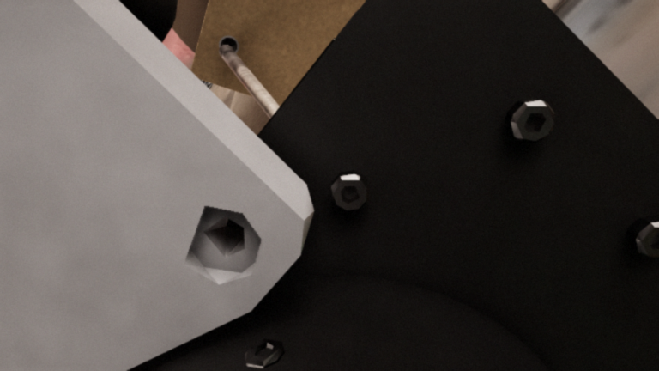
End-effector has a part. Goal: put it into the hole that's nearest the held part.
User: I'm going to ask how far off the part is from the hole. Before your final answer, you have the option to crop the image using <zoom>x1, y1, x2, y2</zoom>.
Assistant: <zoom>170, 0, 270, 100</zoom>
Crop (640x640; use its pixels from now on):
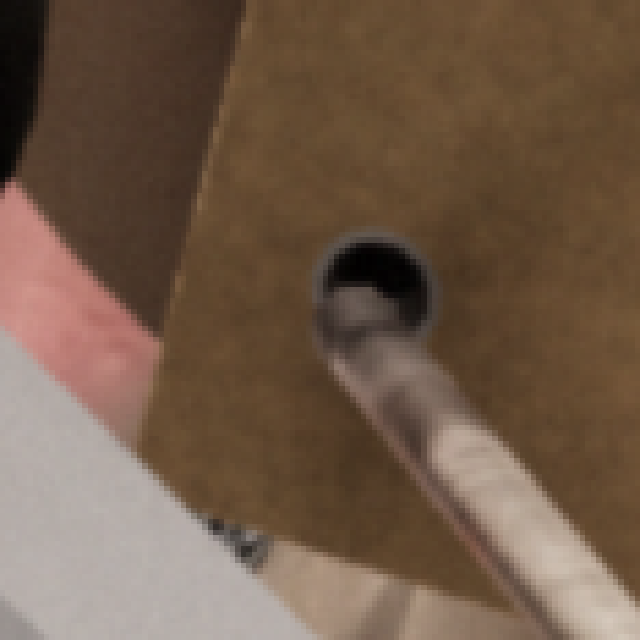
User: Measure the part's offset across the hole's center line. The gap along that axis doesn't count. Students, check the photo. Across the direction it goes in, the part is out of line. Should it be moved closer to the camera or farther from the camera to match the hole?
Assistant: Closer
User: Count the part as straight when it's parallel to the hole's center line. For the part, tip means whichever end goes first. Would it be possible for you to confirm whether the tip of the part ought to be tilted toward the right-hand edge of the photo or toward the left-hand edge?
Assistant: It ought to be tilted toward the right-hand edge.
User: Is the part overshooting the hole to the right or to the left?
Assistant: left
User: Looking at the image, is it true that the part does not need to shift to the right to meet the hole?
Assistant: No
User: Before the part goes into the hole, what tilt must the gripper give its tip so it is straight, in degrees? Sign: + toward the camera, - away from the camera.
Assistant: -6°
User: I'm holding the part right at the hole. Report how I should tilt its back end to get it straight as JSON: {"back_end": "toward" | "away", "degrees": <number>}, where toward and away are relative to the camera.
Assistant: {"back_end": "toward", "degrees": 6}
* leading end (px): (351, 326)
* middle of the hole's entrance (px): (376, 293)
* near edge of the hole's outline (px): (381, 241)
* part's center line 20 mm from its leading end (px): (456, 457)
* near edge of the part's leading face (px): (357, 286)
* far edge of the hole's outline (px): (371, 344)
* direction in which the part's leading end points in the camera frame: [-0.53, -0.66, 0.53]
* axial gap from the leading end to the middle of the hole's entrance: 3 mm
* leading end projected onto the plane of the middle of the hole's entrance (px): (353, 314)
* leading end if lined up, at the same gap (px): (375, 306)
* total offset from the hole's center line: 3 mm
